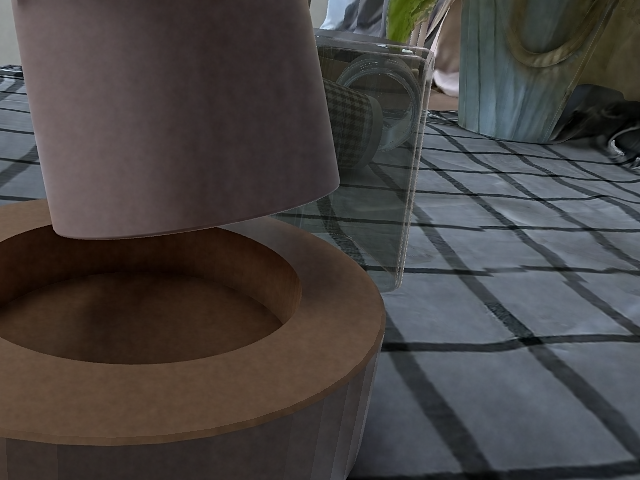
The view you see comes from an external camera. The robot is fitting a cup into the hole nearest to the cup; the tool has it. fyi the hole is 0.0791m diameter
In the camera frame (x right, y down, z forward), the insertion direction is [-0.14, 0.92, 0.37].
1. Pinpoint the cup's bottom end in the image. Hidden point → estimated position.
(202,203)
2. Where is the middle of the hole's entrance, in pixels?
(144,273)
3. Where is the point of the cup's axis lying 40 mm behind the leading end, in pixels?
(174,49)
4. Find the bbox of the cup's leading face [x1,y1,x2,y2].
[54, 176, 339, 241]
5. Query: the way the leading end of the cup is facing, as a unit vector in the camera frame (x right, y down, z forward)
[0.13, 0.96, 0.24]
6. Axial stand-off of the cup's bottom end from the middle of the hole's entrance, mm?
14.0 mm
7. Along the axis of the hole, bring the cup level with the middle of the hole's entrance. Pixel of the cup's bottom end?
(199,250)
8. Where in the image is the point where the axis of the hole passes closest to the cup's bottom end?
(146,221)
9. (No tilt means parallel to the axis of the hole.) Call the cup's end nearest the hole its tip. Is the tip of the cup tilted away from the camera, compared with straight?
No
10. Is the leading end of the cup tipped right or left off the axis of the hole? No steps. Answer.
Right
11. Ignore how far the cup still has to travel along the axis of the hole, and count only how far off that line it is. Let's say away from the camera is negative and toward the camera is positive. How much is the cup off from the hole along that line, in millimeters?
-16.1 mm
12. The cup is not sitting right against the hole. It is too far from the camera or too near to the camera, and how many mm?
Too far from the camera, by 16.1 mm.
